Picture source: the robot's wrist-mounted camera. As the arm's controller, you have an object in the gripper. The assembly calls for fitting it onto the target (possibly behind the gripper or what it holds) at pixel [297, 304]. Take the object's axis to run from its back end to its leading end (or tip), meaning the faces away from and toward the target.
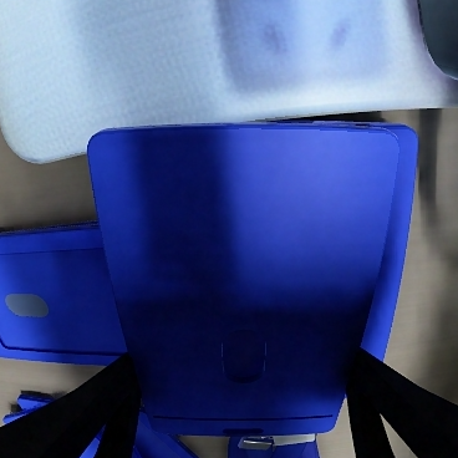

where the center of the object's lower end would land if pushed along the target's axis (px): (244, 295)
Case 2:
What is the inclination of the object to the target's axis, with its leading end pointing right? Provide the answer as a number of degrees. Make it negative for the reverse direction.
-1
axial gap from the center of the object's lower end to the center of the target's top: 12.7 mm
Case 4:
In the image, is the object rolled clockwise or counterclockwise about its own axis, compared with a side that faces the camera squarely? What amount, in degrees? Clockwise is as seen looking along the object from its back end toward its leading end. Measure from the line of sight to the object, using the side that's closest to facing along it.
clockwise, 1 deg
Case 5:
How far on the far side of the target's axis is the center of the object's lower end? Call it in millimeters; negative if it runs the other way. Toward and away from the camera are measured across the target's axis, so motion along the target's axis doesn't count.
-5.9
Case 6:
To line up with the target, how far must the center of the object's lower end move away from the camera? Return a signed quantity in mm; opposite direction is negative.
5.9
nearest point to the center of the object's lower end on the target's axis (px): (302, 332)
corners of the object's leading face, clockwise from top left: (90, 129), (396, 127), (331, 423), (153, 424)
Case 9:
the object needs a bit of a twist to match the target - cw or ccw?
ccw
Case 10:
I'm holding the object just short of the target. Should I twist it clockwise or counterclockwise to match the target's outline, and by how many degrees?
Counterclockwise, 5 degrees.
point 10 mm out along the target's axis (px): (301, 326)
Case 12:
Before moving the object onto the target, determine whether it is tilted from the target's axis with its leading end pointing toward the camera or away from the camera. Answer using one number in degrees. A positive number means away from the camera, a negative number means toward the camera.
1
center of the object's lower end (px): (243, 323)
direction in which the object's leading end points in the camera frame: [0.01, -0.47, 0.88]
